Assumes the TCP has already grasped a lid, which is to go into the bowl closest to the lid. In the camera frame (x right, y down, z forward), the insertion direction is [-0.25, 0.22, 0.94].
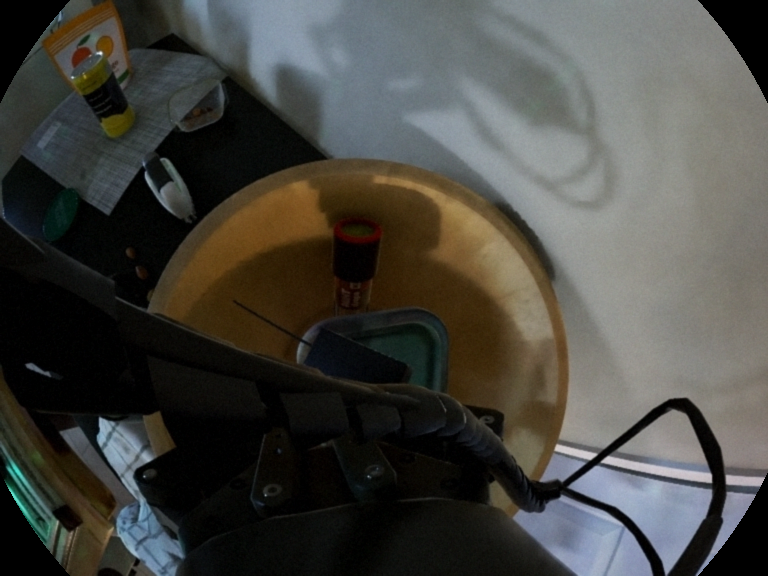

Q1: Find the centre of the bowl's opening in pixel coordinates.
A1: (366, 376)
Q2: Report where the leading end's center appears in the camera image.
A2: (377, 382)
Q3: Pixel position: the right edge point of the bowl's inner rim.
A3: (498, 369)
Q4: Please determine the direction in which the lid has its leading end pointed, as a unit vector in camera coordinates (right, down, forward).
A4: [-0.30, -0.17, 0.94]
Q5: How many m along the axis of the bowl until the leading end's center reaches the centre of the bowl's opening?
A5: Hard to tell when looking along the axis: roughly 0.046 to 0.070 m. A look from the side would help.
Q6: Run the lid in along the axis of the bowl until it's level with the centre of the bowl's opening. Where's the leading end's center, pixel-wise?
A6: (362, 376)
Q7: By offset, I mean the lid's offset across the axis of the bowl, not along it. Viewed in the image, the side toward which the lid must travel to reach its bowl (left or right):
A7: Right
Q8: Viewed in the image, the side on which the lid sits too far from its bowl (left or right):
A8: Left
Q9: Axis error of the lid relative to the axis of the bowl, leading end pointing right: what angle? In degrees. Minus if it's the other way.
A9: -4
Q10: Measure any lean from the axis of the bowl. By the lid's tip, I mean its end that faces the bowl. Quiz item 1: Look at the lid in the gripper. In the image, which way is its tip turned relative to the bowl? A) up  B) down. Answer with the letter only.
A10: A
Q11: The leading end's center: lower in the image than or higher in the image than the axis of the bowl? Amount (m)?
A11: 0.000 m
